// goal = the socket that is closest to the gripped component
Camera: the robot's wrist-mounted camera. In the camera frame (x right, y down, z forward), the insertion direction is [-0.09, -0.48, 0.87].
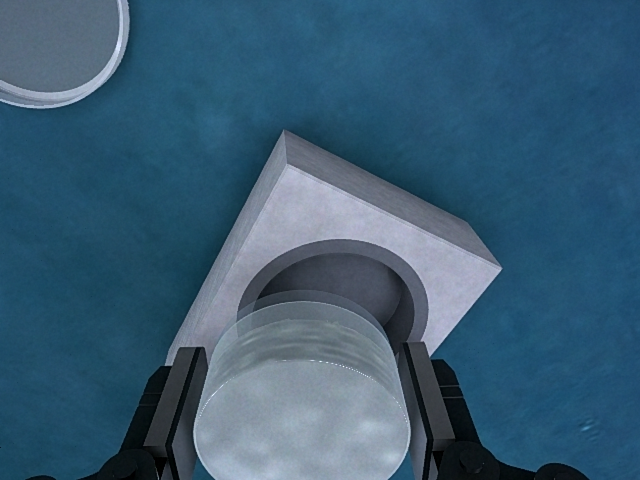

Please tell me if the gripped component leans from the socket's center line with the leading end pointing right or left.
right

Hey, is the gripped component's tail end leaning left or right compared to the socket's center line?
left

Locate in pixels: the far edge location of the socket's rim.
(340, 382)

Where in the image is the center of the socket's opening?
(333, 323)

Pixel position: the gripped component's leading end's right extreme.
(391, 355)

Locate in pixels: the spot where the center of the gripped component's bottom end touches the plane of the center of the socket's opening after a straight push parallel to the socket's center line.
(300, 326)

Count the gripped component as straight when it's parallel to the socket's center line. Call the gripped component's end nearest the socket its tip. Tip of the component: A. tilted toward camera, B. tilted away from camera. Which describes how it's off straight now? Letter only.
B

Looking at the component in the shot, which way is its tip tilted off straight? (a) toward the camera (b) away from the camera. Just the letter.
b

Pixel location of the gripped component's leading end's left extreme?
(216, 371)

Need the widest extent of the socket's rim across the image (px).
164 px

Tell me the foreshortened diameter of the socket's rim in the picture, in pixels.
129 px

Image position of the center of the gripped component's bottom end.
(303, 363)

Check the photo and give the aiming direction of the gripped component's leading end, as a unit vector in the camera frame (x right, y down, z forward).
[-0.02, -0.46, 0.89]

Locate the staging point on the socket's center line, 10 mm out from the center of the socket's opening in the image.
(337, 342)

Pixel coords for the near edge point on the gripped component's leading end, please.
(292, 290)

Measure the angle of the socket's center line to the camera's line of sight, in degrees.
39°
